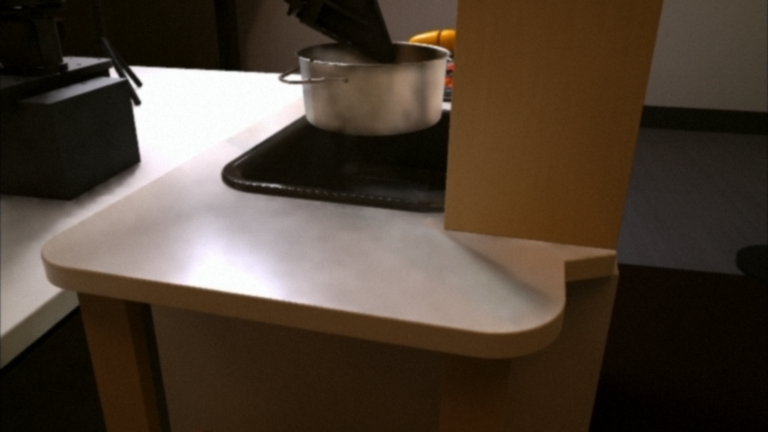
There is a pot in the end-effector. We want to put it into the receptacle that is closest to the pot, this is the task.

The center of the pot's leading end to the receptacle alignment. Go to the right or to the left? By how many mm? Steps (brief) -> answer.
Leading end at (373, 118), receptacle at (381, 140)
Gap along the axis ≈ 14.9 mm
Pushed straight in, it lands at (373, 136)
Its miss has a component of 7.9 px to the left
Scale that way ≈ 1.23 px/mm
Offset = 7.9 / 1.23 = 6.4 mm
Answer: right, 6.4 mm
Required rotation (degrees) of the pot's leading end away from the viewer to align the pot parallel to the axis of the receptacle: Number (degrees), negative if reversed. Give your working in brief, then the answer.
If it were straight, the pot would be seen about 76° from end-on
It's seen about 76° from end-on
Its rear end leans 76 - 76 = 0°
Answer: 0
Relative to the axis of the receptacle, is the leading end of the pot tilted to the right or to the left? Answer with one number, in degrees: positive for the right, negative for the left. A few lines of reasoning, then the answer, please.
Leading end at (373, 118)
50 mm back along its center line: (373, 55)
If it were straight, that would be at (374, 55)
The difference has a component of 1.0 px to the left
At about 1.29 px/mm, that's 1.0 / 1.29 = 0.8 mm
Its rear end leans asin(0.8 / 50) = 1° that way, so its leading end points to the right
Answer: 1
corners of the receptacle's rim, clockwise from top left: (218, 176), (332, 102), (496, 114), (463, 203)
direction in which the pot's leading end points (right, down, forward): [0.00, 0.92, 0.40]
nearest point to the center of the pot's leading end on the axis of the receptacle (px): (381, 122)
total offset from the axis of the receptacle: 13.3 mm
